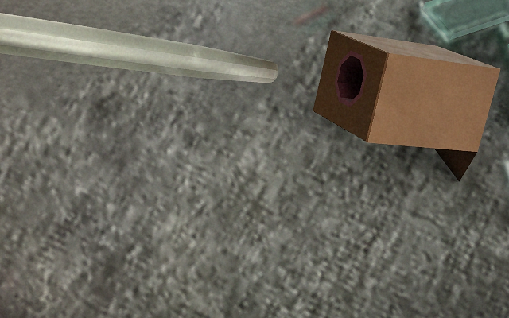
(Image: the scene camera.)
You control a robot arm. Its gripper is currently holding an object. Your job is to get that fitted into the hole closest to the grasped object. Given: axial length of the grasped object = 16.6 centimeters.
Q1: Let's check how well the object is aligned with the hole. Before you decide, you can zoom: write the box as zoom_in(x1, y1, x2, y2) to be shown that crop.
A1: zoom_in(170, 0, 450, 280)
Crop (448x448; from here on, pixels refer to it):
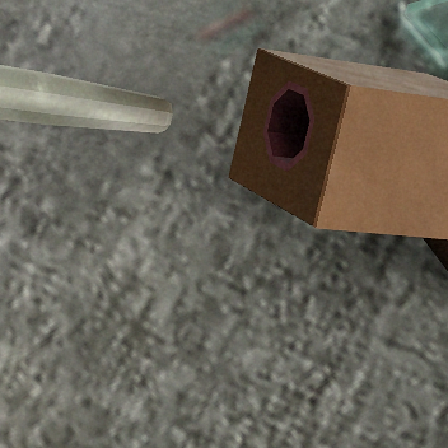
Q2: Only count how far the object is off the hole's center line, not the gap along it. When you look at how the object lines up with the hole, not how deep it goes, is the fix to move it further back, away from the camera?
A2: No
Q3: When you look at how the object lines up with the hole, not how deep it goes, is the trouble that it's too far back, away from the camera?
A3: Yes
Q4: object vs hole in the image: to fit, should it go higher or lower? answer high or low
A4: high
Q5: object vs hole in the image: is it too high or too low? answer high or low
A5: low
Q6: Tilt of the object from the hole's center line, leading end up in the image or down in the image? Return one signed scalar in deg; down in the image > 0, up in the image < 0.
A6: +1.2
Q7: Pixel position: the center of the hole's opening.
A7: (288, 126)
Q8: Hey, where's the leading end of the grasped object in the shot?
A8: (165, 115)
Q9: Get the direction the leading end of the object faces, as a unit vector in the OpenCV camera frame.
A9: [0.88, 0.08, 0.47]
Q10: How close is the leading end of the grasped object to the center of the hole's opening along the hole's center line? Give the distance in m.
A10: 0.0281 m
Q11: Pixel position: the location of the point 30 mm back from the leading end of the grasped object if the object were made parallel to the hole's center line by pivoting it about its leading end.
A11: (30, 99)
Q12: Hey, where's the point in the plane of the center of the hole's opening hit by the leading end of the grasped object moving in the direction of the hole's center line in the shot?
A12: (281, 129)
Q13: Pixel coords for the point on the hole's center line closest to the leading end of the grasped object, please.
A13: (172, 111)
